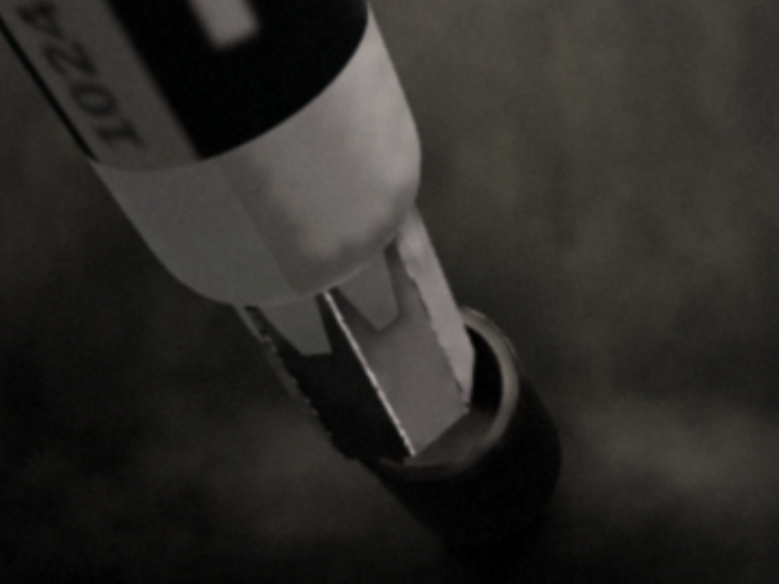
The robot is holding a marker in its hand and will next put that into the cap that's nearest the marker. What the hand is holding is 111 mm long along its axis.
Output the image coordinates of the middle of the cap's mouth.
x=424, y=389

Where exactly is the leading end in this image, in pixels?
x=390, y=386

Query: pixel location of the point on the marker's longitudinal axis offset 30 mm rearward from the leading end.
x=218, y=62

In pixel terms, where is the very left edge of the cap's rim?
x=348, y=398

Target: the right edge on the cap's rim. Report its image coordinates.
x=503, y=379

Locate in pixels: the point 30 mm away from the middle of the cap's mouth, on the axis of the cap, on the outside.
x=304, y=226

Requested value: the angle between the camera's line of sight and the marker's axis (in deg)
39°

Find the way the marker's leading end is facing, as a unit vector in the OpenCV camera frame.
[0.36, 0.65, 0.67]

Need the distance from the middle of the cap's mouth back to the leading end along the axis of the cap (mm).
10.4 mm

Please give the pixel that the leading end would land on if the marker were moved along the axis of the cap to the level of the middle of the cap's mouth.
x=422, y=424

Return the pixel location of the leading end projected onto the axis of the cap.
x=393, y=346

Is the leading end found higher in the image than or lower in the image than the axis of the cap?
lower

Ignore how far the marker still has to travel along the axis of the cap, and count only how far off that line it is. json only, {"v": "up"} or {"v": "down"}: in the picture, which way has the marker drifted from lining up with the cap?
{"v": "down"}

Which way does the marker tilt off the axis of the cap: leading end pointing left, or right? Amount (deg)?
right, 2°

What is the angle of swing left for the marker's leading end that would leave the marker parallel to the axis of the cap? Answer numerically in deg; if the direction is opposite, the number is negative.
2

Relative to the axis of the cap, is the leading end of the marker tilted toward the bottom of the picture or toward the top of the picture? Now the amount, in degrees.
down, 16°

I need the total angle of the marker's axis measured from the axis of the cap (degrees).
17°
